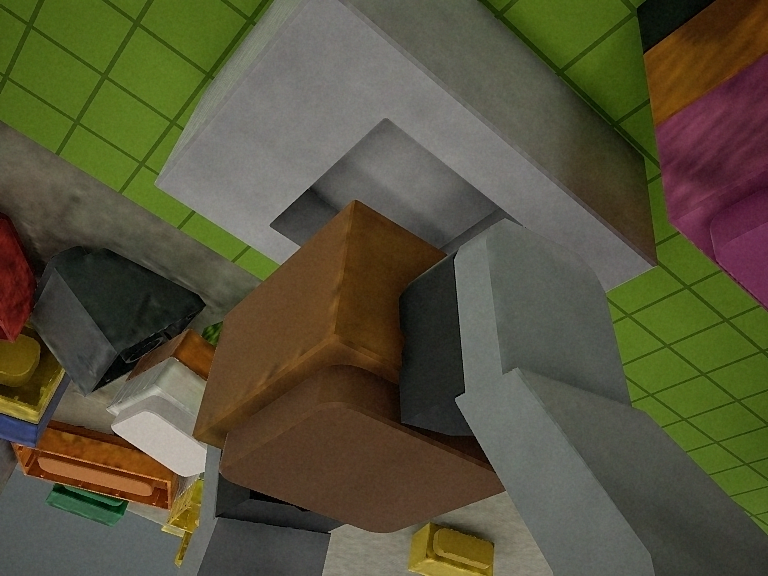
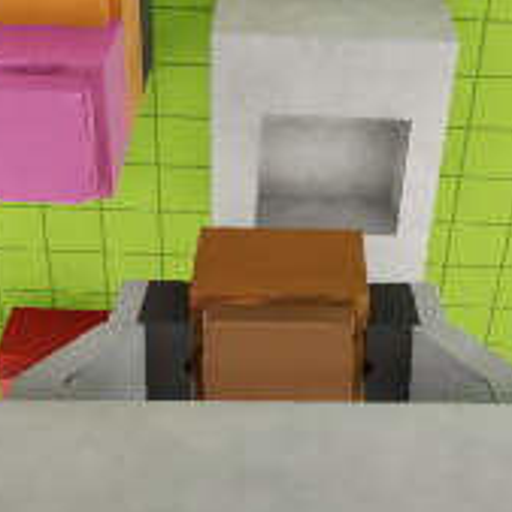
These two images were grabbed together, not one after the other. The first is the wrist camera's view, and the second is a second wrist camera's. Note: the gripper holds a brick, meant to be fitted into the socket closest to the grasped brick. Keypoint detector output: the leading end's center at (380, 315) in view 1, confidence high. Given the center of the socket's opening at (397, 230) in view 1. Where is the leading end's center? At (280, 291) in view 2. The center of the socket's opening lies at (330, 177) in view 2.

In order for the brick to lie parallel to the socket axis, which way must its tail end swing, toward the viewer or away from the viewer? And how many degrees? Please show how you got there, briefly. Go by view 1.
Leading end at (380, 315)
20 mm back along its center line: (365, 449)
If it were straight, that would be at (354, 445)
The difference has a component of 3.0 px away from the viewer
At about 4.02 px/mm, that's 3.0 / 4.02 = 0.7 mm
Its tail end leans asin(0.7 / 20) = 2° that way, so its leading end points toward the viewer
=> toward, 2°
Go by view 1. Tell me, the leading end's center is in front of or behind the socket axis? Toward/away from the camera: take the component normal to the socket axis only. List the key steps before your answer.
View 1: leading end at (380, 315), socket at (397, 230)
View 2: leading end at (280, 291), socket at (330, 177)
Let g be the gap along the axis, d the offset away from view 1's camera, and s the offset to the right in view 1
s ≈ -0.1 mm
In view 1 it looks 11.7 mm out along the axis: 0.71 g + 0.71 d = 11.7
In view 2 it looks 22.4 mm out along the axis: 0.62 g - 0.35 d - 0.7 s = 22.4
Solving: g = 29.0 mm, d = -12.5 mm
=> in front
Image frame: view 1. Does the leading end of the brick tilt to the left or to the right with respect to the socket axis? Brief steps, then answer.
Leading end at (380, 315)
20 mm back along its center line: (365, 449)
If it were straight, that would be at (354, 445)
The difference has a component of 11.8 px to the right
At about 8.41 px/mm, that's 11.8 / 8.41 = 1.4 mm
Its tail end leans asin(1.4 / 20) = 4° that way, so its leading end points to the left
=> left
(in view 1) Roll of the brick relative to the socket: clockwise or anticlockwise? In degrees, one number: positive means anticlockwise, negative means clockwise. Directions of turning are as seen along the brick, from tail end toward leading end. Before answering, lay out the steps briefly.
Across its leading end, its midline runs from (282, 262) to (466, 360)
Matched to the socket, that would run from (283, 261) to (464, 361)
So it's rolled about 1° anticlockwise
=> 1
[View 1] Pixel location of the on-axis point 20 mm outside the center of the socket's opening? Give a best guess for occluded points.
(380, 318)
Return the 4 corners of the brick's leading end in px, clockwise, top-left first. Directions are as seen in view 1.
(223, 315), (355, 196), (548, 314), (398, 398)
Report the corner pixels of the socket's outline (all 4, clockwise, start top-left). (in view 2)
(257, 113), (412, 119), (396, 236), (254, 231)
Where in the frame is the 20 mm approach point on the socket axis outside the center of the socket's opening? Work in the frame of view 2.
(332, 237)
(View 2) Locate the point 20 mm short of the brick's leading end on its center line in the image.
(277, 365)
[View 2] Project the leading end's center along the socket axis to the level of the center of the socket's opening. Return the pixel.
(283, 198)
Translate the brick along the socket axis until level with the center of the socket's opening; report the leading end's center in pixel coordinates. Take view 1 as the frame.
(408, 177)
